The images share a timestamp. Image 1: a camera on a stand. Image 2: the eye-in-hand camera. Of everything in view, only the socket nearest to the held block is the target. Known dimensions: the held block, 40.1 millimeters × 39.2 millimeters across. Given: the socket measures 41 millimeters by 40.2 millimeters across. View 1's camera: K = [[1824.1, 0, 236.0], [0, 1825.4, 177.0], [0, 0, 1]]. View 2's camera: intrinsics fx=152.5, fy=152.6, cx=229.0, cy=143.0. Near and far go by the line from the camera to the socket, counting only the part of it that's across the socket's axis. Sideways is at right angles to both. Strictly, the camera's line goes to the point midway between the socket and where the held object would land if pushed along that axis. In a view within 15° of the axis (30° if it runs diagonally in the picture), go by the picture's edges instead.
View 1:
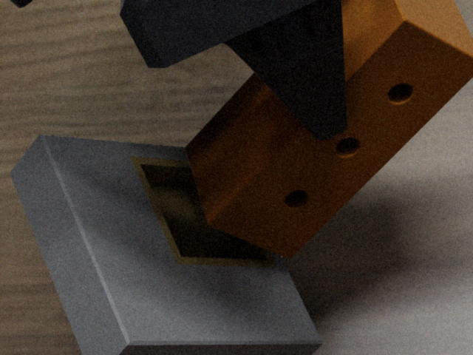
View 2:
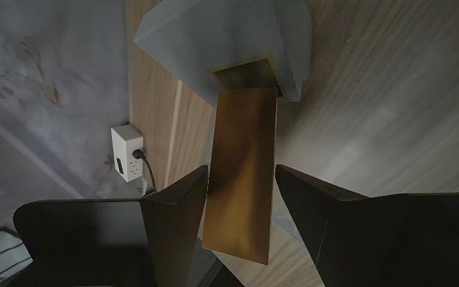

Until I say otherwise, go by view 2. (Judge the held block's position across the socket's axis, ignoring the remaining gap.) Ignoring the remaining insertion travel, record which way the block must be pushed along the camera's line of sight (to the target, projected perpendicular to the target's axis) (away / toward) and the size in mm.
Toward, 9 mm

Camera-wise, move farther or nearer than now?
Nearer

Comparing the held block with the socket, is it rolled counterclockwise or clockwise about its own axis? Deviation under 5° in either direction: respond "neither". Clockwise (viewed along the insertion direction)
clockwise

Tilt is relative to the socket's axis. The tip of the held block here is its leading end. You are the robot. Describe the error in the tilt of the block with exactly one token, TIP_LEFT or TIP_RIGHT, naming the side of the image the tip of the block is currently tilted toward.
TIP_LEFT

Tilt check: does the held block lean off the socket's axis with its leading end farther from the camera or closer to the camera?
closer

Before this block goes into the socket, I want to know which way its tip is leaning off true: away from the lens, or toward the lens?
Toward the lens

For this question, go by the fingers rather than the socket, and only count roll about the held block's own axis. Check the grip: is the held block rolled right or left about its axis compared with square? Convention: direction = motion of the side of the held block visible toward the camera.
left

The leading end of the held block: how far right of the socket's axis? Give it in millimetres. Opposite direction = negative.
4

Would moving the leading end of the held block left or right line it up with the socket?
left

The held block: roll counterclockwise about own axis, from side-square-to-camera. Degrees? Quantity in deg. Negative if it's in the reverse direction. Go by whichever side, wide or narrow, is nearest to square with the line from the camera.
11
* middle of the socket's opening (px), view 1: [203, 212]
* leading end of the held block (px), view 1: [236, 203]
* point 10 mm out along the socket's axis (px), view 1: [218, 195]
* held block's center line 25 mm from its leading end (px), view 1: [280, 158]
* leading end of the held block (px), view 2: [250, 100]
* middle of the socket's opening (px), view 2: [249, 84]
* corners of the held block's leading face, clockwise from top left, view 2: [218, 90], [277, 86], [277, 109], [233, 110]
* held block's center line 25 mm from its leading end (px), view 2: [248, 131]
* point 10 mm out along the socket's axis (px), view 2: [246, 96]
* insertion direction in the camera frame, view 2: [0.22, -0.95, 0.22]
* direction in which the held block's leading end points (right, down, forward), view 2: [0.09, -0.98, 0.15]
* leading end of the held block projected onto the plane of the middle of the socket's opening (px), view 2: [252, 92]
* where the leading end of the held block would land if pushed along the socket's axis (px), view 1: [224, 216]

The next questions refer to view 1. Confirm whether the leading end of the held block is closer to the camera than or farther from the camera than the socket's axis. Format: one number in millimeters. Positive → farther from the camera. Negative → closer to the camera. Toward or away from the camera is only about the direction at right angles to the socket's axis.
7

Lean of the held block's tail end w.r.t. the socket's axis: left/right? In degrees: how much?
2° right

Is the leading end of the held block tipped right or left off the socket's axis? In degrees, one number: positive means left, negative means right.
2
